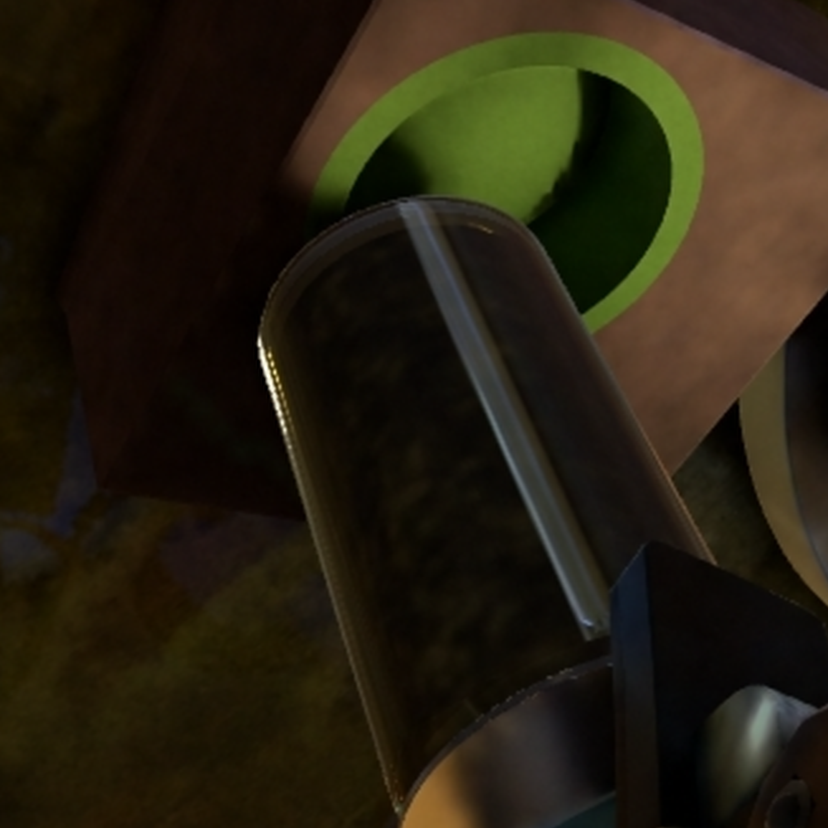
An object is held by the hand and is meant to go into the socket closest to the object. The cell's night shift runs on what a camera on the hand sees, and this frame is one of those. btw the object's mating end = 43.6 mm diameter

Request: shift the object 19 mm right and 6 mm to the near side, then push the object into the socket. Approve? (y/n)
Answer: Yes. It's already straight, so go ahead.
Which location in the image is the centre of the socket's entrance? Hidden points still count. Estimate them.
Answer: x=510, y=219
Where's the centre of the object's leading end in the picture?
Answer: x=405, y=310
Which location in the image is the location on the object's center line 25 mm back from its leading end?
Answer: x=455, y=429
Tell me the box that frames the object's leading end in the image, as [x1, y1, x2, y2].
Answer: [259, 190, 542, 416]
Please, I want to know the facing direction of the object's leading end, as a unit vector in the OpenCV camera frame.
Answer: [-0.32, -0.67, 0.67]
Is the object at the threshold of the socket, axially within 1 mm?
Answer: Yes
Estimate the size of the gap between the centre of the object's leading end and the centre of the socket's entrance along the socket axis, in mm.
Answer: 1
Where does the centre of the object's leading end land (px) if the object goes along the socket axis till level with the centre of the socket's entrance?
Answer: x=403, y=306
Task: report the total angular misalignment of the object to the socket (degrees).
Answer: 1
